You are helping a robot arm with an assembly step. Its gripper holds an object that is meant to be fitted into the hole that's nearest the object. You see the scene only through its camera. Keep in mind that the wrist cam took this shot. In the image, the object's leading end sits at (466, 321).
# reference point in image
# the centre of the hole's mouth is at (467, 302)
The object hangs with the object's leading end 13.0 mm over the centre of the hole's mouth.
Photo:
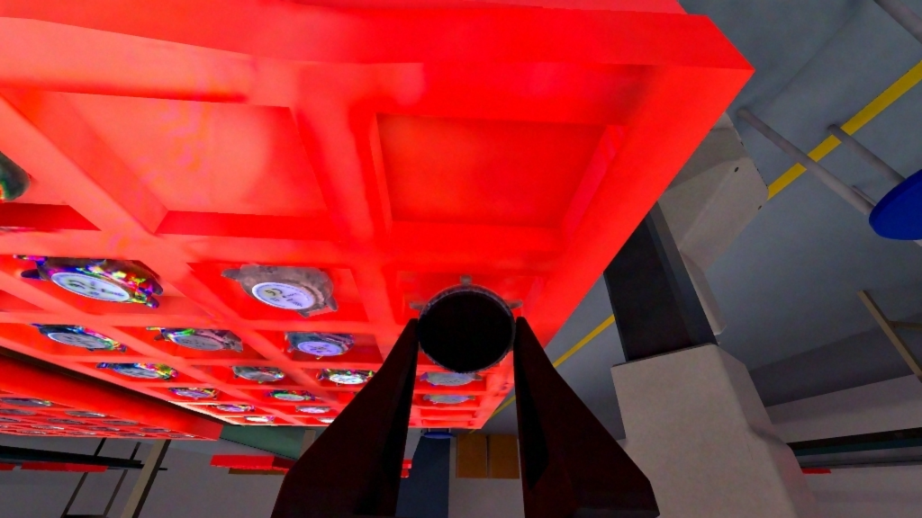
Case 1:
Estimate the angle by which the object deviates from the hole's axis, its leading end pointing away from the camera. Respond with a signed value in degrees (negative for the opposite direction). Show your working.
If it were straight, the object would be seen about 66° from end-on
It's seen about 28° from end-on
Its back end leans 66 - 28 = 38° nearer to the camera, so its leading end points further from the camera
Final answer: 38
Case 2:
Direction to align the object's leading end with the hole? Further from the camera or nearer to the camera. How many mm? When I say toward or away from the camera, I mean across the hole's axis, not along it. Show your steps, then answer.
Leading end at (466, 321), hole at (467, 302)
Gap along the axis ≈ 13.0 mm
Pushed straight in, it lands at (466, 296)
Its miss has a component of 5.9 px nearer to the camera
Scale that way ≈ 0.94 px/mm
Offset = 5.9 / 0.94 = 6.3 mm
Final answer: Further, 6.3 mm
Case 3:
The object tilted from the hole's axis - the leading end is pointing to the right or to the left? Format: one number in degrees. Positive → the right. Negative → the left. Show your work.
Leading end at (466, 321)
10 mm back along its center line: (466, 332)
If it were straight, that would be at (466, 342)
The difference has a component of 0.6 px to the right
At about 2.28 px/mm, that's 0.6 / 2.28 = 0.3 mm
Its back end leans asin(0.3 / 10) = 2° that way, so its leading end points to the left
Final answer: -2
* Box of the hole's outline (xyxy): [391, 269, 550, 326]
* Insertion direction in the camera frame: [0.01, -0.83, 0.56]
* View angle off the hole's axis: 63°
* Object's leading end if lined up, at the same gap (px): (467, 327)
